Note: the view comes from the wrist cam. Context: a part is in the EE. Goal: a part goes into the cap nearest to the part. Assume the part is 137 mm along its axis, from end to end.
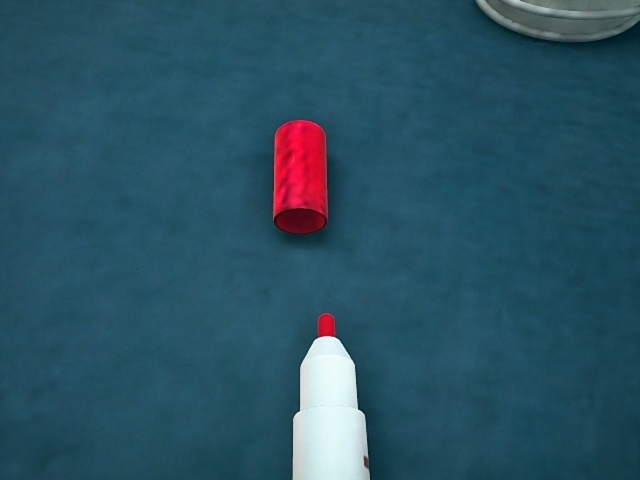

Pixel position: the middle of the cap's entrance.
(300, 222)
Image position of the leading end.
(326, 315)
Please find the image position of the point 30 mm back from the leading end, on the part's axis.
(330, 448)
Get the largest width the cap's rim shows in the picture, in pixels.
47 px
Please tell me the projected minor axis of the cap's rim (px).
23 px
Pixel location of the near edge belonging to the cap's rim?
(300, 210)
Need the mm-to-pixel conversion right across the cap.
3.5
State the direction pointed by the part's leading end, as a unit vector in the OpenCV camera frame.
[-0.02, -0.77, 0.64]
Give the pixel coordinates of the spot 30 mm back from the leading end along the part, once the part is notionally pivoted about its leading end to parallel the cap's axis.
(329, 455)
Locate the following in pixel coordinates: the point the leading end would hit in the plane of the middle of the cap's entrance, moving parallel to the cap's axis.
(322, 199)
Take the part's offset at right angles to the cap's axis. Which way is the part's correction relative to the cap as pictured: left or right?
Left
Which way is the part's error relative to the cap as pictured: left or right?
Right
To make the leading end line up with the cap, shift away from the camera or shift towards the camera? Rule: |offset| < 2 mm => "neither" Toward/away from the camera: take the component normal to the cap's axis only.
Away
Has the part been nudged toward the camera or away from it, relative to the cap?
Toward it
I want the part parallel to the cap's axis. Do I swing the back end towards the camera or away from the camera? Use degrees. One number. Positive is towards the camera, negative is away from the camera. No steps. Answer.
-13
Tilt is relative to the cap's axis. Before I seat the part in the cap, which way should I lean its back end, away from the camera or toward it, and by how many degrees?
Away from the camera, by 13 degrees.
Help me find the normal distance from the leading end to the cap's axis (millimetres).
13.6 mm
